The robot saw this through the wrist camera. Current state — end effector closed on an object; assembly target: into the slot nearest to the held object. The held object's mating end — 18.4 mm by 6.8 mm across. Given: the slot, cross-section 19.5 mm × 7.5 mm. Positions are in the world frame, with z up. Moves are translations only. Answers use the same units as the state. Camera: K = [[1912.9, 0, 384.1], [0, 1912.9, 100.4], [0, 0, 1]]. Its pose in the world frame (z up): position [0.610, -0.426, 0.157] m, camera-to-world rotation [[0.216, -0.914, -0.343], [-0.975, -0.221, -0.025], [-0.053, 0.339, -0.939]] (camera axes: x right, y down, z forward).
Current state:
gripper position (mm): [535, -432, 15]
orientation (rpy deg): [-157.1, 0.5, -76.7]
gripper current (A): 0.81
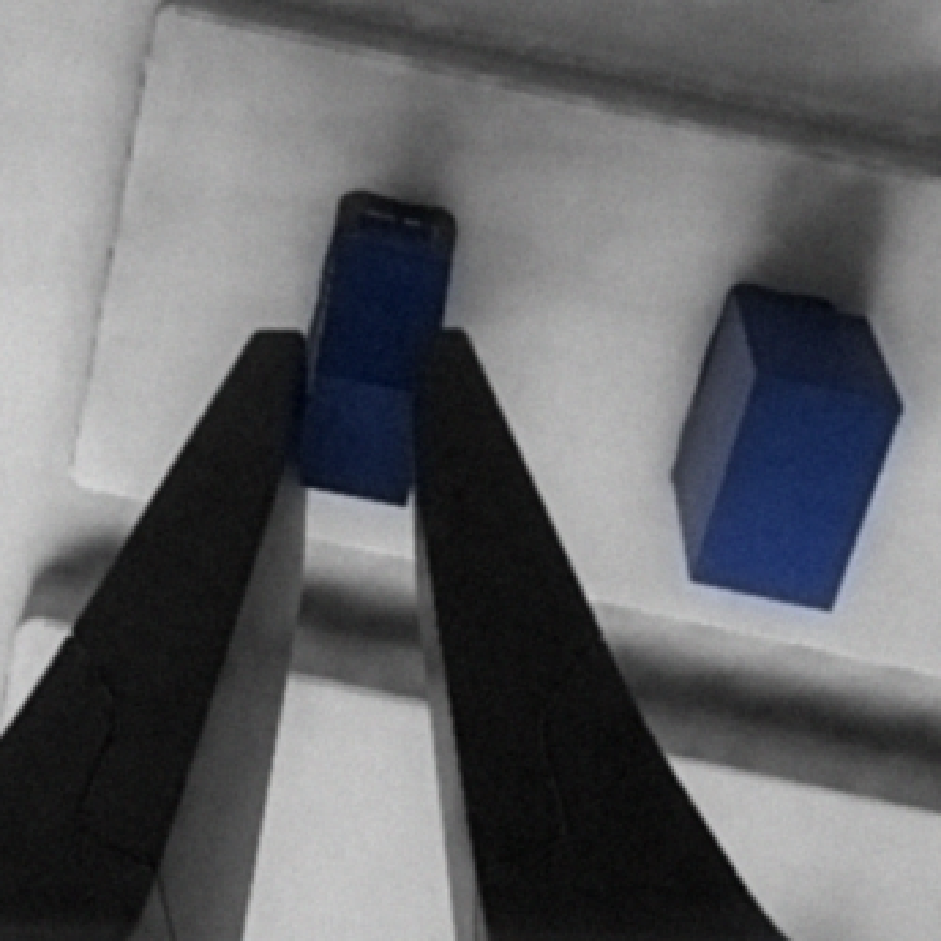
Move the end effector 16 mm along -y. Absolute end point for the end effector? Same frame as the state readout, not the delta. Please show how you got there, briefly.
Now at [535, -432, 15]
Move by [0, -16, 0]
x: 535 + 0 = 535
y: -432 - 16 = -448
z: 15 + 0 = 15
Answer: [535, -448, 15]
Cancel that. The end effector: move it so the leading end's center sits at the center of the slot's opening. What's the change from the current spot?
[0, 0, -1]
